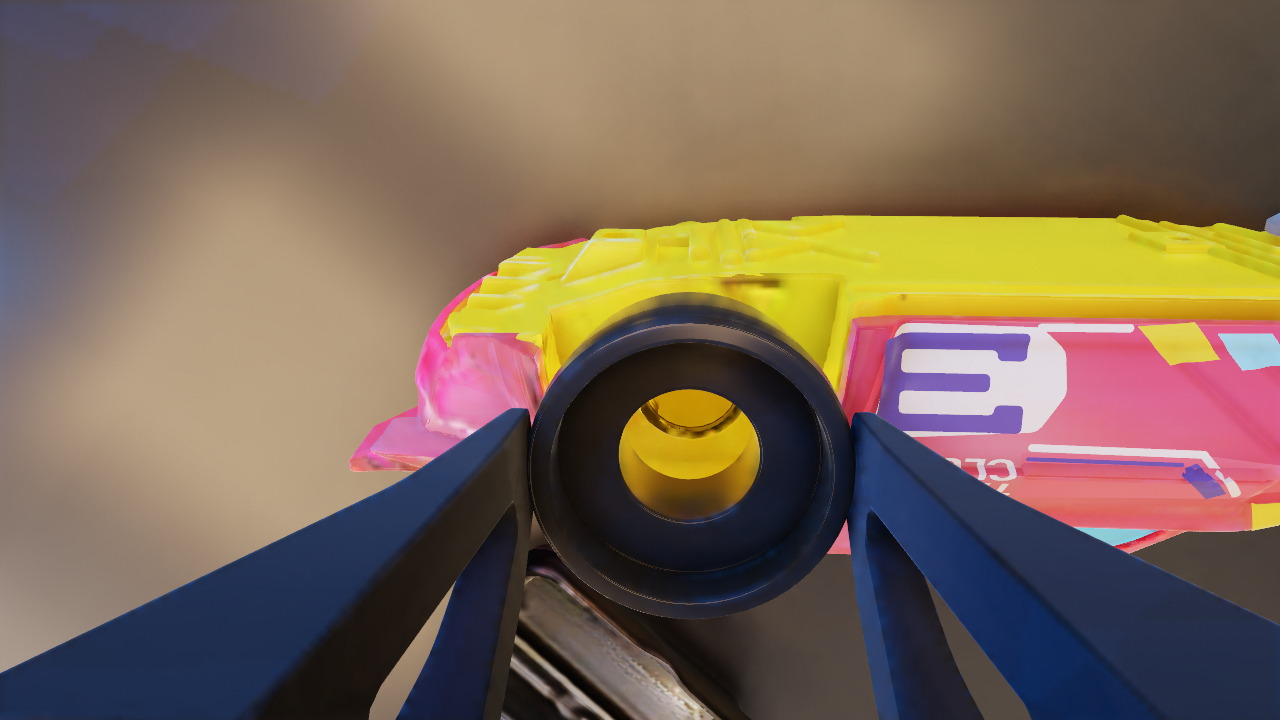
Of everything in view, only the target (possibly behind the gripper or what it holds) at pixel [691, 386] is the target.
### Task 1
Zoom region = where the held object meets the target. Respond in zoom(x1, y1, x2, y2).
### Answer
zoom(450, 190, 870, 610)
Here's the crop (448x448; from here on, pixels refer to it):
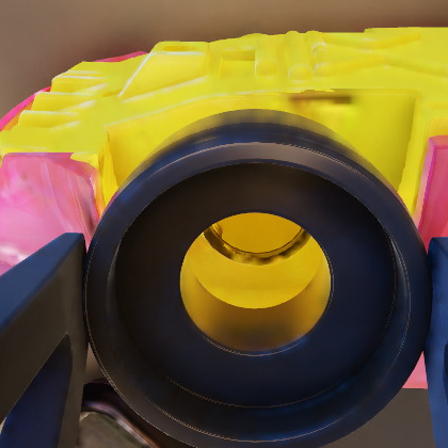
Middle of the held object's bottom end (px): (254, 245)
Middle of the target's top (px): (257, 209)
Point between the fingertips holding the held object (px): (255, 273)
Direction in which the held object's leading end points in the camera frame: [0.05, -0.29, 0.95]
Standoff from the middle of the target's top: 0.35 cm
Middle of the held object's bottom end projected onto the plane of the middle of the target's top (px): (254, 236)
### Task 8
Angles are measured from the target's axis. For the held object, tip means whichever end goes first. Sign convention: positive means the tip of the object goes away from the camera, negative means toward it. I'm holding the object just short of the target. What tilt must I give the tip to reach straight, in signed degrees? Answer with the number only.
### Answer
-2
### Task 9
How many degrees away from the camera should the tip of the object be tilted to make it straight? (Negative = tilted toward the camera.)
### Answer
-2°
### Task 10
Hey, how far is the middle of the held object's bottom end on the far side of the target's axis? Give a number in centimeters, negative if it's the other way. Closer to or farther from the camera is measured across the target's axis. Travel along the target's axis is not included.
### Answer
0.47
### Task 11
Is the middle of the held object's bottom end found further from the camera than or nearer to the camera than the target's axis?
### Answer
Further
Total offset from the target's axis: 0.47 cm
